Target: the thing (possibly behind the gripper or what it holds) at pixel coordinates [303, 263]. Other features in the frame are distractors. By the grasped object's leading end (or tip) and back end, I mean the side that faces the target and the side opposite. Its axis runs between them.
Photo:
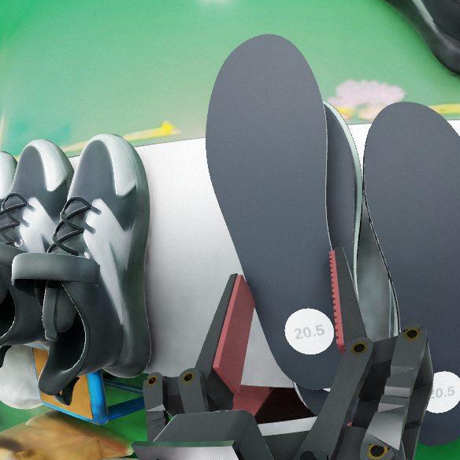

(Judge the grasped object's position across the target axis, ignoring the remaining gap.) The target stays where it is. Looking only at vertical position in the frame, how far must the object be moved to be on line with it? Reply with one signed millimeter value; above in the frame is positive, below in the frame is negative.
-30.5 mm

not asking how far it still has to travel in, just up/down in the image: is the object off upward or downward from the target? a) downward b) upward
b

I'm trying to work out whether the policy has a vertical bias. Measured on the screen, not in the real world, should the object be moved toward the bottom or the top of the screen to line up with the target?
Bottom

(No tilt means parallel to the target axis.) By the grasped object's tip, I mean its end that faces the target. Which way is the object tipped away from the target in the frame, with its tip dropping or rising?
rising

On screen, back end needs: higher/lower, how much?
Higher, 6°

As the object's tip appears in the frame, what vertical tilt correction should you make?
Tip tilted down

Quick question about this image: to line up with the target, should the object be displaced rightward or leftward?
It should be displaced rightward.

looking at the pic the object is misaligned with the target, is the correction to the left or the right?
to the right

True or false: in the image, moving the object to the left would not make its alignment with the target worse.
False
